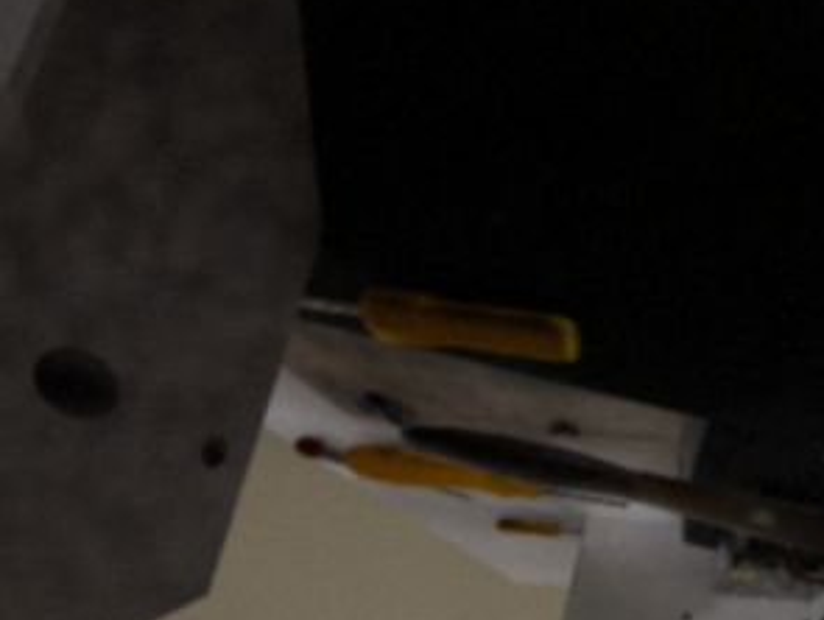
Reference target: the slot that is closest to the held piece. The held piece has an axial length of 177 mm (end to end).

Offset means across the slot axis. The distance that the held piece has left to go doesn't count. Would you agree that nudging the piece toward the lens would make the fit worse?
No

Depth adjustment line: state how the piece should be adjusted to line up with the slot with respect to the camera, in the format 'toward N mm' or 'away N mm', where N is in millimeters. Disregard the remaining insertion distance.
toward 2.7 mm

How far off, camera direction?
2.7 mm too far from the camera.

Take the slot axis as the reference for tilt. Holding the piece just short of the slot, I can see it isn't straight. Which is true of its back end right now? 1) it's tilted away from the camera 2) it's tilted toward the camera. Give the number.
2

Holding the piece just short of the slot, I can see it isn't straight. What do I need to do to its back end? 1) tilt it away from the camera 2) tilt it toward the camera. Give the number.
1

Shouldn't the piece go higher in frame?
No

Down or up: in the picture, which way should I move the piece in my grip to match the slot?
down
